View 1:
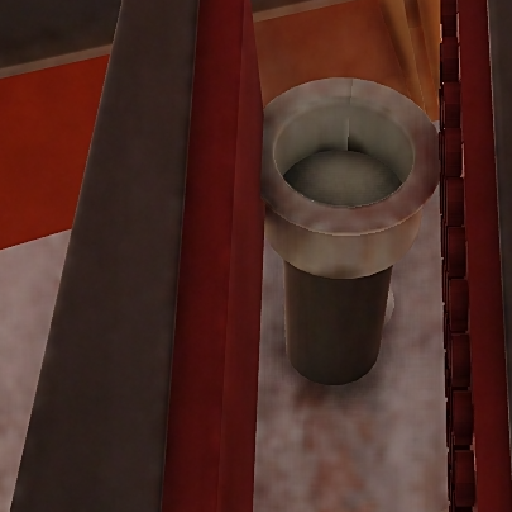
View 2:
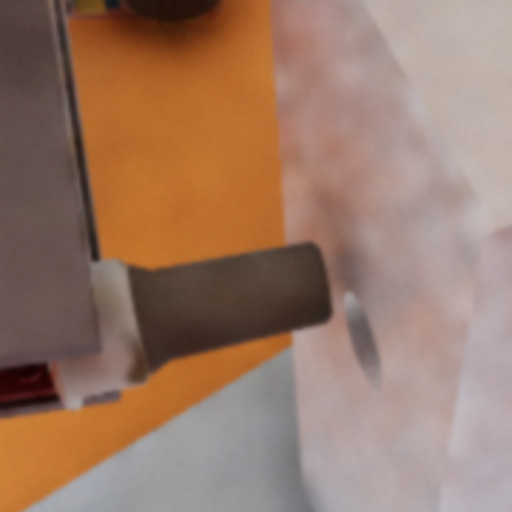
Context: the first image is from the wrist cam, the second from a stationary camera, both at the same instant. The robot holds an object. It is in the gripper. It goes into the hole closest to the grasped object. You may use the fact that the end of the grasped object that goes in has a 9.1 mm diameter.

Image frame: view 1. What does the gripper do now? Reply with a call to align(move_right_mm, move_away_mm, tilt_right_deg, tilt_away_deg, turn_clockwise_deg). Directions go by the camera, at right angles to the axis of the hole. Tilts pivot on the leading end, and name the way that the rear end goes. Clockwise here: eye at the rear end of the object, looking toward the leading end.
align(0.8, 6.8, -4, 7, 0)

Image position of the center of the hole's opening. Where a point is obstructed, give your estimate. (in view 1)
(338, 303)

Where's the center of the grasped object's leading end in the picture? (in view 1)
(332, 349)

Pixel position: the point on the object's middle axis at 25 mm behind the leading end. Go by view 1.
(343, 169)

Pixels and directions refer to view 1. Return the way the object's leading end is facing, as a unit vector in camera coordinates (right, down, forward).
[-0.04, 0.61, 0.79]

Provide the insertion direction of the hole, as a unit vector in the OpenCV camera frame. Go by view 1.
[0.04, 0.70, 0.71]

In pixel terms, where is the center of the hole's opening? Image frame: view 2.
(362, 341)

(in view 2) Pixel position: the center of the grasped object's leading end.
(324, 281)

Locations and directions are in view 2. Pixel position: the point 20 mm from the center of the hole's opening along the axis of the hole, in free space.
(170, 403)

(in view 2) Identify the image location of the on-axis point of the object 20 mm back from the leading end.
(127, 322)

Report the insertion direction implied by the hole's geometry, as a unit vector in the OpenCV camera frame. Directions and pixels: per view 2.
[0.95, -0.31, 0.10]

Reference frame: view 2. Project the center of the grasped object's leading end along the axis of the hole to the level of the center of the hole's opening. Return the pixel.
(340, 276)

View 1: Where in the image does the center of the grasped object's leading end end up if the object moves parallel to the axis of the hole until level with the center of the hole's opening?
(333, 361)

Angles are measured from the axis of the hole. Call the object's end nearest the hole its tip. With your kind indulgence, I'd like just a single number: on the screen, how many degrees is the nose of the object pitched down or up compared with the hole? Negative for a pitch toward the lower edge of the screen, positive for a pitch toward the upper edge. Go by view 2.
-6°

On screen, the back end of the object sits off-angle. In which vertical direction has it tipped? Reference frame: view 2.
Up

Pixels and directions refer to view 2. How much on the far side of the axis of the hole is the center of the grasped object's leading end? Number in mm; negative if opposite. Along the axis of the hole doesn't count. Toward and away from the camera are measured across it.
1.1

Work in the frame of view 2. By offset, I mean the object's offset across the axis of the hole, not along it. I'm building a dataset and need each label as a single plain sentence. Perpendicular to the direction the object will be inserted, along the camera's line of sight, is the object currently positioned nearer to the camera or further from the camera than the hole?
It is positioned further from the camera.
